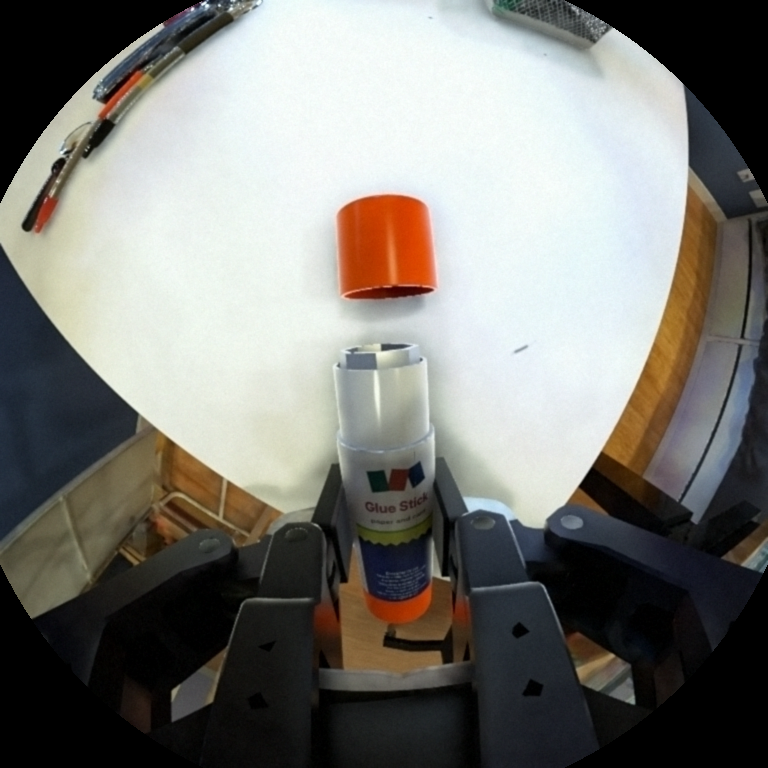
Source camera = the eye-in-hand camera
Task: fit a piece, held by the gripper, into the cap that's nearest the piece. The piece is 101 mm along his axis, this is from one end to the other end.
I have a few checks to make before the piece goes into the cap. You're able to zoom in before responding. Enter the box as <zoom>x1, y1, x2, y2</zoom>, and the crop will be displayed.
<zoom>140, 160, 600, 620</zoom>
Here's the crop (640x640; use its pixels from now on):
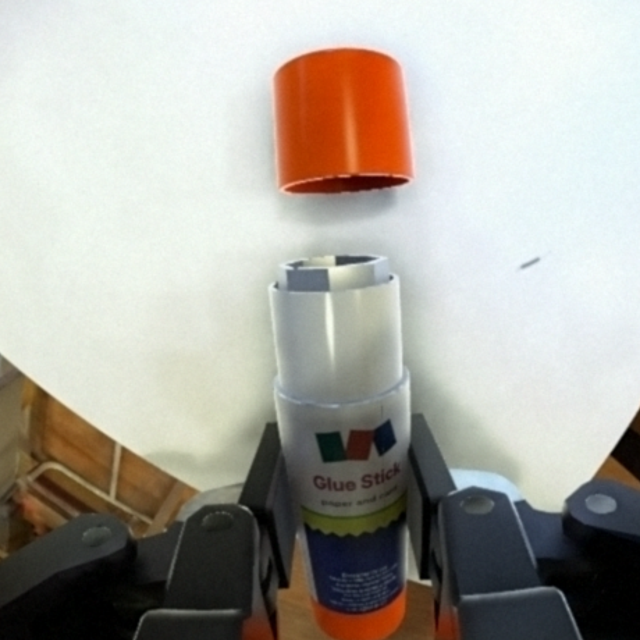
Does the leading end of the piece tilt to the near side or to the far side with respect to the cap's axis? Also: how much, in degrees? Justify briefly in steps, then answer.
If it were straight, the piece would be seen about 93° from end-on
It's seen about 96° from end-on
Its back end leans 96 - 93 = 3° to the far side, so its leading end points to the near side
=> Near side, 3°
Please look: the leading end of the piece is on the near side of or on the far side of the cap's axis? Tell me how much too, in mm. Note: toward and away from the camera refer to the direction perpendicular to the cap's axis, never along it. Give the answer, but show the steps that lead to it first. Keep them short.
Leading end at (332, 261), cap at (346, 185)
Gap along the axis ≈ 14.9 mm
Pushed straight in, it lands at (326, 182)
Its miss has a component of 4.6 px to the near side
Scale that way ≈ 0.68 px/mm
Offset = 4.6 / 0.68 = 6.8 mm
=> Near side, 6.8 mm
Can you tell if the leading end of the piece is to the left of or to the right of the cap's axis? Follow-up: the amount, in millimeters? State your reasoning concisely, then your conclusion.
Leading end at (332, 261), cap at (346, 185)
Gap along the axis ≈ 14.9 mm
Pushed straight in, it lands at (326, 182)
Its miss has a component of 20.4 px left
Scale that way ≈ 5.16 px/mm
Offset = 20.4 / 5.16 = 4.0 mm
=> Left, 4.0 mm
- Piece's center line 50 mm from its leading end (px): (349, 483)
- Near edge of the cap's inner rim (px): (347, 175)
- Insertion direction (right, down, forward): [-0.07, -0.98, -0.18]
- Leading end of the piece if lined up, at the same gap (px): (352, 257)
